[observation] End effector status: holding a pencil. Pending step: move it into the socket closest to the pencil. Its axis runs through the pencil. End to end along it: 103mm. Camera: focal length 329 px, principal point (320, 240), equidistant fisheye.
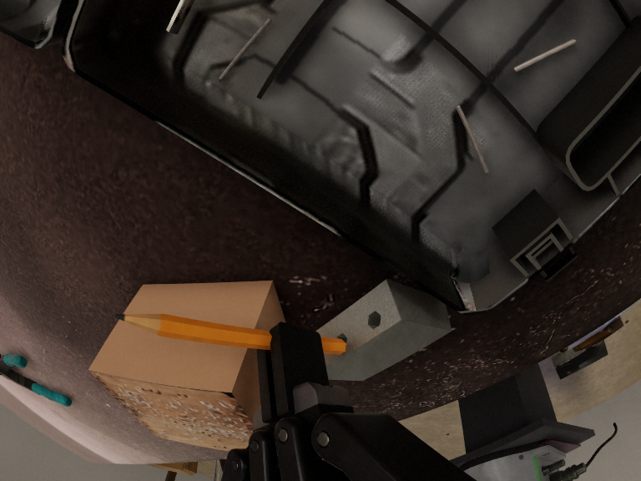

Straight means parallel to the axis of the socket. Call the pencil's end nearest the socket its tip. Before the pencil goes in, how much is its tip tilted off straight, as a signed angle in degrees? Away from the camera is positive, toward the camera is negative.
+4°
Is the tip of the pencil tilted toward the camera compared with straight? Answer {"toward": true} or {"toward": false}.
{"toward": false}
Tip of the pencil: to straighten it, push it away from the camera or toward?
Toward
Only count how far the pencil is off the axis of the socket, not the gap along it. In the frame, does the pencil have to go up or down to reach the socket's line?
It has to go up in the frame.
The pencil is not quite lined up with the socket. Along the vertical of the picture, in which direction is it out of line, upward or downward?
Downward
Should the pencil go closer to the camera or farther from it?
Farther
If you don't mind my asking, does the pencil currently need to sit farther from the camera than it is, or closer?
farther
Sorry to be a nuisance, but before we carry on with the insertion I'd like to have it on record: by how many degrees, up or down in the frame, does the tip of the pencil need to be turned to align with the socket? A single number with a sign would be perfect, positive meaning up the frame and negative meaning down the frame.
-3°
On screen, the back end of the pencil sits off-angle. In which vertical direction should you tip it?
Up
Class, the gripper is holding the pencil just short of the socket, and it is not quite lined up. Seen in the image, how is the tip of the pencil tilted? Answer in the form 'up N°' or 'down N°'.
up 3°
